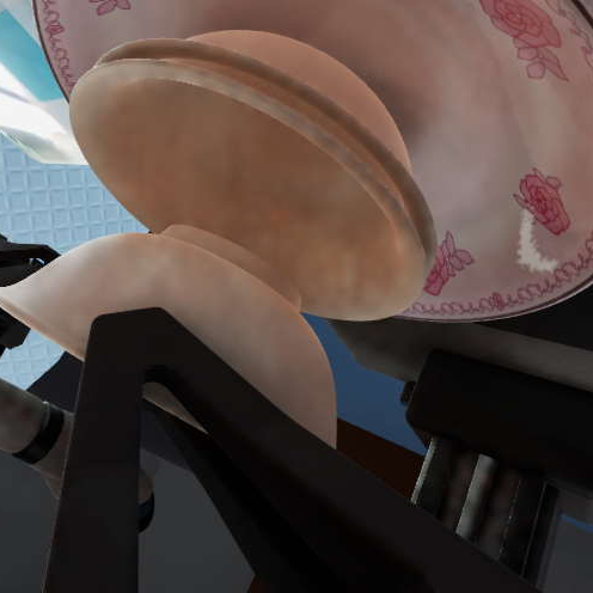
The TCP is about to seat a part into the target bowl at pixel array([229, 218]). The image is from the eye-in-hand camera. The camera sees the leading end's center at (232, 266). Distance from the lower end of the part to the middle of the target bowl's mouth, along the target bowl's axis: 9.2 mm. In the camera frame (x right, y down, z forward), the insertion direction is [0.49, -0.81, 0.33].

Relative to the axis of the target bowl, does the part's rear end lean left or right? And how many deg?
right, 1°

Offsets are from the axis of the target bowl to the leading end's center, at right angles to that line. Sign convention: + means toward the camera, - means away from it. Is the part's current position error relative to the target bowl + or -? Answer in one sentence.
The error is -.

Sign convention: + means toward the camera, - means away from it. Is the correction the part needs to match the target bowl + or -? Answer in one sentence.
The correction is +.
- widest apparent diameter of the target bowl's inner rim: 371 px
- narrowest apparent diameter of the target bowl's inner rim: 157 px
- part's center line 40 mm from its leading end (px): (169, 379)
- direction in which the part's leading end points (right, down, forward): [0.48, -0.84, 0.26]
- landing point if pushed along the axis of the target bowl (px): (245, 243)
